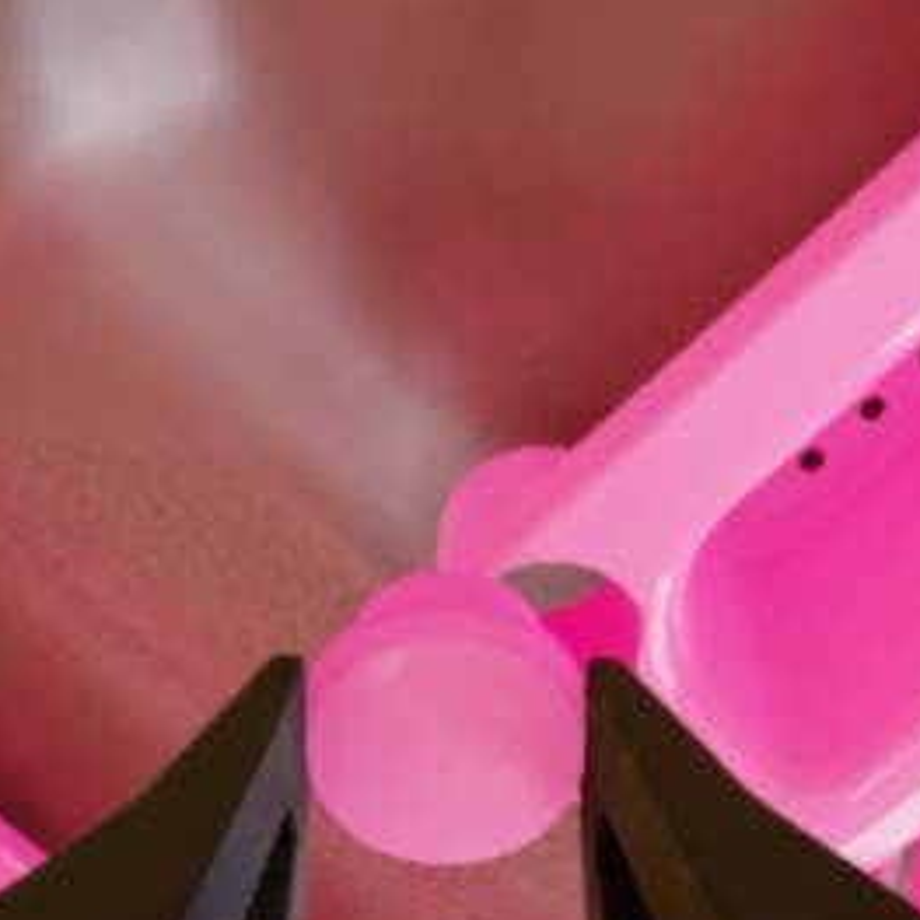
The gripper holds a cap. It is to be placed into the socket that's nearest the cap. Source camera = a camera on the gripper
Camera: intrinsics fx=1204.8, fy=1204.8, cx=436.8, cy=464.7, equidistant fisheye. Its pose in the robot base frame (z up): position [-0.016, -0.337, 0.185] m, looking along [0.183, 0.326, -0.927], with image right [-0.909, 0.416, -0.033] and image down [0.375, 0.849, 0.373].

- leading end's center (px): (447, 656)
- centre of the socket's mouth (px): (550, 651)
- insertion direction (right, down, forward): [0.03, -0.37, 0.93]
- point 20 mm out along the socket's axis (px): (559, 749)
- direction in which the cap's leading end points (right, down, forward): [0.02, -0.36, 0.93]
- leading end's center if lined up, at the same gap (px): (553, 683)
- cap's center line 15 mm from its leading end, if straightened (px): (444, 732)
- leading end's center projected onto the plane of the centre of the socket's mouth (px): (449, 626)
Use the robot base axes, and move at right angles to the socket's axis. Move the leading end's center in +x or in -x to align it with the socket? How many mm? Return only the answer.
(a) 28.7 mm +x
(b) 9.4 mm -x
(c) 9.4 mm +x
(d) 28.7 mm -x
b
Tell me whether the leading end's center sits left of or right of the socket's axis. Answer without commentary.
left
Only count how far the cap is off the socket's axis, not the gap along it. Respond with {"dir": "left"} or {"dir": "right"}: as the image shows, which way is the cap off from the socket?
{"dir": "left"}
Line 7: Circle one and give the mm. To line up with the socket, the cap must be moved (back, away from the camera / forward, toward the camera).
Back, away from the camera, 3.9 mm
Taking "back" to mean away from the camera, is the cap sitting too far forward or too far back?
too far forward
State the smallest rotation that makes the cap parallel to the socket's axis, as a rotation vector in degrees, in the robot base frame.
[0, 1, 0]
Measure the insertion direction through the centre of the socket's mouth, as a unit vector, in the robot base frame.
[0.00, 0.00, -1.00]
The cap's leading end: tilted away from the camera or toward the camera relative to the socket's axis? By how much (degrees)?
1° away
